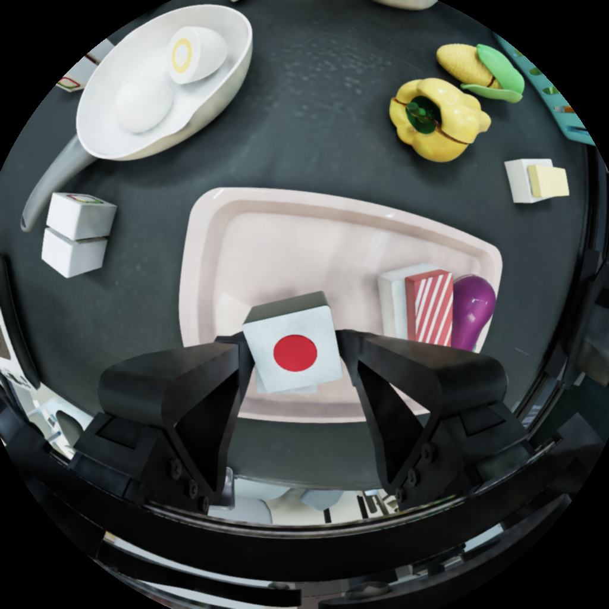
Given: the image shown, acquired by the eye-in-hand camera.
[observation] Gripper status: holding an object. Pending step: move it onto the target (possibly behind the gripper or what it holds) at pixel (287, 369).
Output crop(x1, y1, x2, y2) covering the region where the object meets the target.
crop(180, 170, 410, 400)
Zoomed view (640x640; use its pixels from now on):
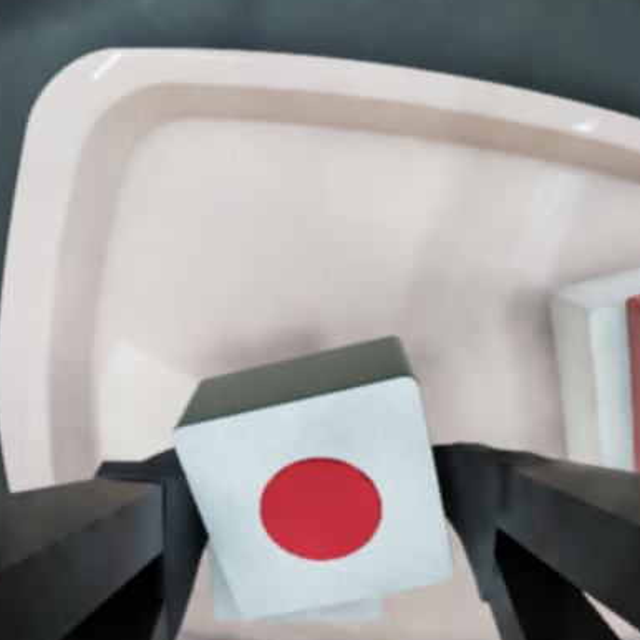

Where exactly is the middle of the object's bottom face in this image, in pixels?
(321, 450)

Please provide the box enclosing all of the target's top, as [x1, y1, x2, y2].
[201, 471, 396, 622]

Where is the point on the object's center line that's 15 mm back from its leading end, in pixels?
(321, 491)

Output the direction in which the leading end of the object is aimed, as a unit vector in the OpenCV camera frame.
[-0.03, -0.33, 0.94]

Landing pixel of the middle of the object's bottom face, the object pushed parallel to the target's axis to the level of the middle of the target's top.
(320, 444)

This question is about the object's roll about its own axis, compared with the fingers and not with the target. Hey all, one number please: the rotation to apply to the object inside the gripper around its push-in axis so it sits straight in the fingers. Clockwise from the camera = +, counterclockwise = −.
13°

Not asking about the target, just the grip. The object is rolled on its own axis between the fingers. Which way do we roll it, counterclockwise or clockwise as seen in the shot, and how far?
Clockwise, 13°

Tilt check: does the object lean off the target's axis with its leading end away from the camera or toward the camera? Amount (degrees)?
1 degree toward

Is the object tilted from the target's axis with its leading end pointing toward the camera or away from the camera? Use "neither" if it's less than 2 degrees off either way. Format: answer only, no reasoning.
neither

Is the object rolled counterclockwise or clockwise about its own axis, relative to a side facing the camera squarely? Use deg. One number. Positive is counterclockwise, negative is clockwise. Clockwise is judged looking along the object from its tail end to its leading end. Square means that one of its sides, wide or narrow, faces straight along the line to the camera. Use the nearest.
15

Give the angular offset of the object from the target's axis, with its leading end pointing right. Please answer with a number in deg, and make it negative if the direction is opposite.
3

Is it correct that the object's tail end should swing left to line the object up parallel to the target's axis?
no

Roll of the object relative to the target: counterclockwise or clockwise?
counterclockwise

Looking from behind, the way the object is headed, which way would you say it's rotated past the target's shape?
Counterclockwise.

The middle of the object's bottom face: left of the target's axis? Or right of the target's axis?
right

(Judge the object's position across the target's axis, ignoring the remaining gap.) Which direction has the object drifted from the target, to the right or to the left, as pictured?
It has drifted to the right.

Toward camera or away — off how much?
24 mm toward the camera.

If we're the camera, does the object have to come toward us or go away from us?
away from us

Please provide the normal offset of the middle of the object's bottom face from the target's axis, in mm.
25
